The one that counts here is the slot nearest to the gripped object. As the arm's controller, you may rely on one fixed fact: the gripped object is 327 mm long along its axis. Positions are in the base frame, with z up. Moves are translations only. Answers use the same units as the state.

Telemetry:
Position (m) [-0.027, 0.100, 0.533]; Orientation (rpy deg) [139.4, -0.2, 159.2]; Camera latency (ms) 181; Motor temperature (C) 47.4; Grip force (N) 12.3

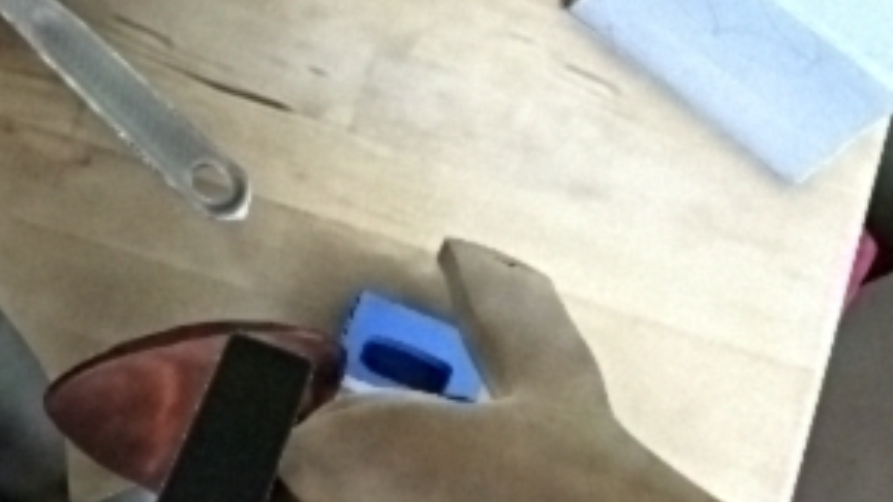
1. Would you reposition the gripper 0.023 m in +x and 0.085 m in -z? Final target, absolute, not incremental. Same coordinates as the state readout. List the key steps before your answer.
Now at [-0.027, 0.100, 0.533]
Move by [0.023, 0.000, -0.085]
x: -0.027 + 0.023 = -0.004
y: 0.100 + 0.000 = 0.100
z: 0.533 - 0.085 = 0.448
Answer: [-0.004, 0.100, 0.448]
